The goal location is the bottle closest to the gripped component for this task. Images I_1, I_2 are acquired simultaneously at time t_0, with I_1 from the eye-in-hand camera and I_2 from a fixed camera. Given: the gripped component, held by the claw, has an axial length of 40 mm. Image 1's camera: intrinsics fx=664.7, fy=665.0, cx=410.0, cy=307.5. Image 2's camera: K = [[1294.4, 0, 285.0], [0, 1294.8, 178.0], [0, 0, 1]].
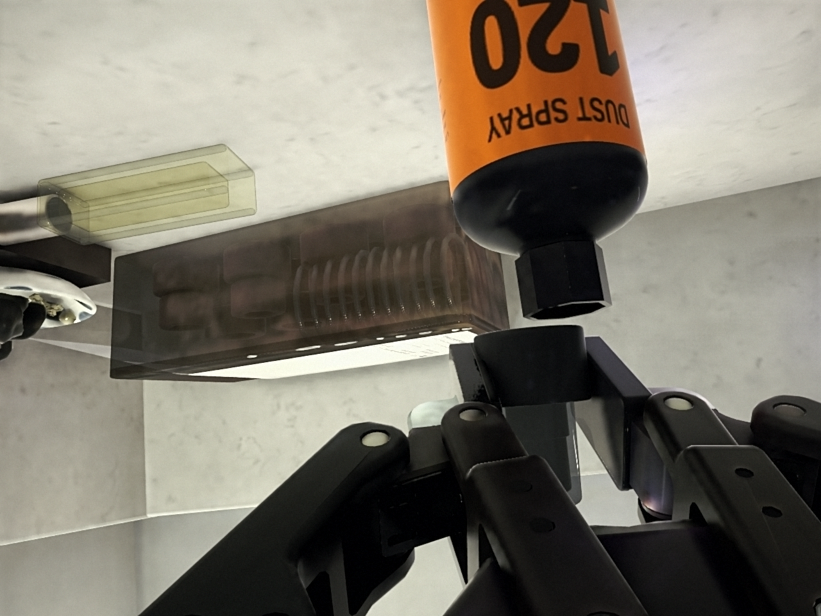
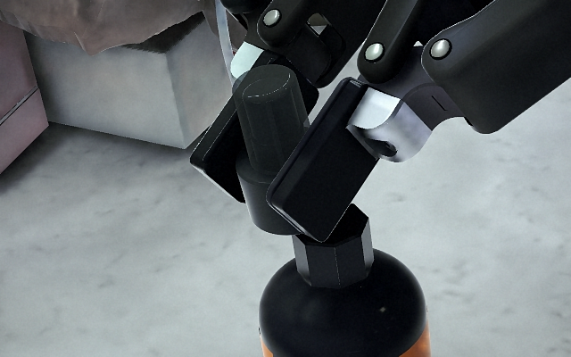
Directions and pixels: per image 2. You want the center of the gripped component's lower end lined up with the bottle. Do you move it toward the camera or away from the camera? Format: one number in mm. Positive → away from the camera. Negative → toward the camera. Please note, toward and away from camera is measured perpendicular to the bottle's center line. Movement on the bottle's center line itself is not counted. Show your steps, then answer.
Image 2: leading end at x=296, y=205, bottle at x=329, y=223
Image 1: leading end at x=527, y=331, bottle at x=566, y=311
Let g be the gap along the axis, d the offset away from image 2's camera, and s the offset to the right in image 2
s ≈ -7.9 mm
In image 2 it looks 6.1 mm out along the axis: 0.81 g + 0.59 d + 0.01 s = 6.1
In image 1 it looks 3.3 mm out along the axis: 0.98 g - 0.14 d - 0.11 s = 3.3
Solving: g = 3.3 mm, d = 5.9 mm
Final answer: -5.9

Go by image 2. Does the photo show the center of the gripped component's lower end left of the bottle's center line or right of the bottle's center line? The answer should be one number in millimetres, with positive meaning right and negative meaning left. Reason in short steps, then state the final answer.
Leading end at x=296, y=205, bottle at x=329, y=223
Gap along the axis ≈ 3.3 mm
Pushed straight on, it lands at x=298, y=215
Its miss has a component of 29.5 px left
Scale that way ≈ 3.75 px/mm
Offset = 29.5 / 3.75 = 7.9 mm
Final answer: -7.9

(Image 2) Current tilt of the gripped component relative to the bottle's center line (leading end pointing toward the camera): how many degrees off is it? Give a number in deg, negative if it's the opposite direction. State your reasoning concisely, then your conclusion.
Leading end at x=296, y=205
30 mm back along its center line: x=272, y=113
If it were straight, that would be at x=281, y=110
The difference has a component of 1.9 px toward the camera
At about 2.04 px/mm, that's 1.9 / 2.04 = 0.9 mm
Its rear end leans asin(0.9 / 30) = 2° that way, so its leading end points away from the camera
Final answer: -2

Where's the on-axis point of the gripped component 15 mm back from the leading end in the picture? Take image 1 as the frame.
x=534, y=394

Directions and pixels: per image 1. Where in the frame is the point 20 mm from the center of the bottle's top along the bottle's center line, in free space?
x=580, y=395

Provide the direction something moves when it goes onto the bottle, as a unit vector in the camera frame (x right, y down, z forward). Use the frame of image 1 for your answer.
[-0.11, -0.97, 0.21]

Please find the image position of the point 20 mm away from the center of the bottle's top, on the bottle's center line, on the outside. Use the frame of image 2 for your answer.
x=320, y=161

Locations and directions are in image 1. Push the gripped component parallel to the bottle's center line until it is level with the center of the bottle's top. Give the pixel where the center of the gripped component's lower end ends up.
x=525, y=317
